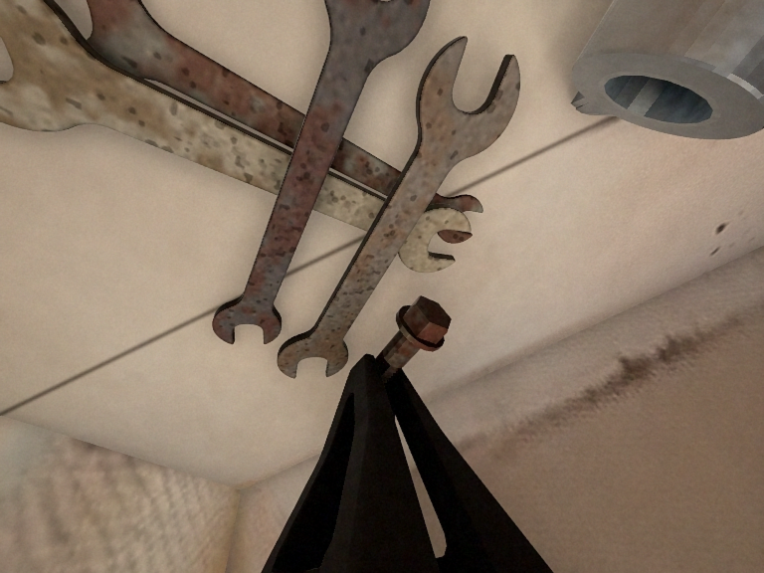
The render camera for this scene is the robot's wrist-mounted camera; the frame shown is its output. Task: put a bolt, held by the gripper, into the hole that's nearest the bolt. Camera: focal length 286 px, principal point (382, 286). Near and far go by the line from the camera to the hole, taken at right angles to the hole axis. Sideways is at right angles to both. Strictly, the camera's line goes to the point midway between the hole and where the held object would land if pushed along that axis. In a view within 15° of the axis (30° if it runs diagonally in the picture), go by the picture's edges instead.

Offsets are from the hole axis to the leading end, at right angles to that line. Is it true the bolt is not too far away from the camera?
Yes

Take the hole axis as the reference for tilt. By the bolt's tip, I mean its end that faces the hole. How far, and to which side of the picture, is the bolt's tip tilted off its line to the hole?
8° to the right

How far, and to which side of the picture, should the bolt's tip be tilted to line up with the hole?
8° to the left

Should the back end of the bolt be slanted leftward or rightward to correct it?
It should be slanted rightward.

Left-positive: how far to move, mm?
-15.4 mm
